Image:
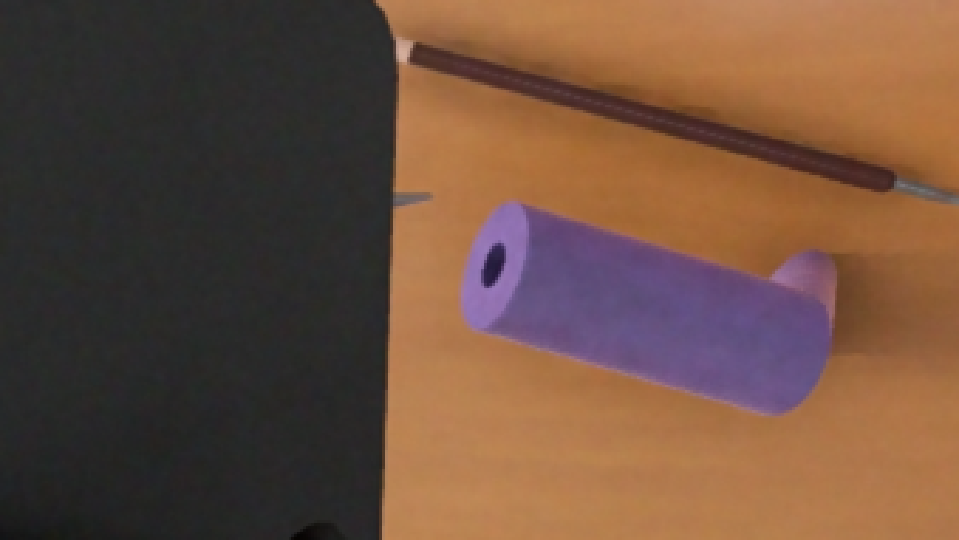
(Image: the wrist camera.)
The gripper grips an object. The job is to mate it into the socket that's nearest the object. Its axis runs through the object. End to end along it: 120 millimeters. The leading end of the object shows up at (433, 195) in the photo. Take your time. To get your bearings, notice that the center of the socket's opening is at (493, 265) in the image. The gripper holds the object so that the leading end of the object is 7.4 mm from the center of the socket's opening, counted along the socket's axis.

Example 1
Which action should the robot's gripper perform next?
Tilt the object's rear end 21.9 degrees up in the image and 5.4 degrees farther from the camera, pivoting on its leading end. Move the object 0.6 cm down in the image and 0.8 cm closer to the camera. Then guide it straight in.
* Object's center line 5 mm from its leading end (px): (398, 199)
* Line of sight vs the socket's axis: 66.5 degrees
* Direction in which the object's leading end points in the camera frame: [0.98, -0.12, 0.19]
